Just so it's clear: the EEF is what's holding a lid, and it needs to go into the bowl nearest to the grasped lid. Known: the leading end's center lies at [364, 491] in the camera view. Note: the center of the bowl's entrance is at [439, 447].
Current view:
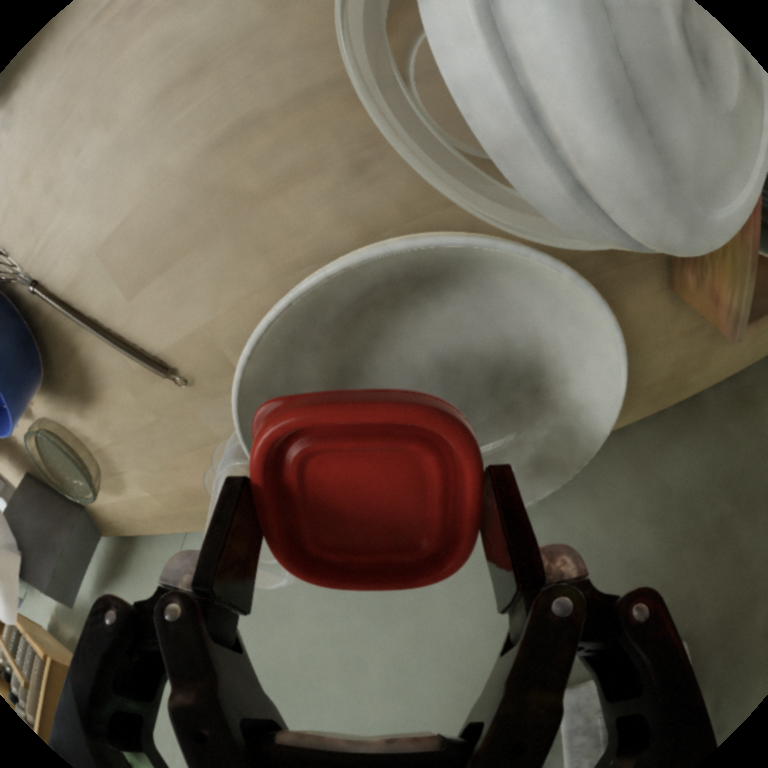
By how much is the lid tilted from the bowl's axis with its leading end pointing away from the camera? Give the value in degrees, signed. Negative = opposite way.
26
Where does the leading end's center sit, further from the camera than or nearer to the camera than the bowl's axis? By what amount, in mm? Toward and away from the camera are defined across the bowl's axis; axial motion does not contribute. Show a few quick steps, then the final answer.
Leading end at [364, 491], bowl at [439, 447]
Gap along the axis ≈ 19.5 mm
Pushed straight in, it lands at [366, 444]
Its miss has a component of 7.6 px nearer to the camera
Scale that way ≈ 1.84 px/mm
Offset = 7.6 / 1.84 = 4.1 mm
So: nearer, 4.1 mm
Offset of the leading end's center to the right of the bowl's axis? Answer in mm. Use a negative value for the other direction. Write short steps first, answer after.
Leading end at [364, 491], bowl at [439, 447]
Gap along the axis ≈ 19.5 mm
Pushed straight in, it lands at [366, 444]
Its miss has a component of 73.5 px to the left
Scale that way ≈ 2.88 px/mm
Offset = 73.5 / 2.88 = 25.5 mm
So: -25.5
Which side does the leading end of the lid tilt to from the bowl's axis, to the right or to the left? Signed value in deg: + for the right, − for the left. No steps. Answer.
-1
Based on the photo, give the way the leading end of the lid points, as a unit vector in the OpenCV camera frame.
[0.01, -0.24, 0.97]
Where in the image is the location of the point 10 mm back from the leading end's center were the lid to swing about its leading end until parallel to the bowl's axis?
[363, 520]
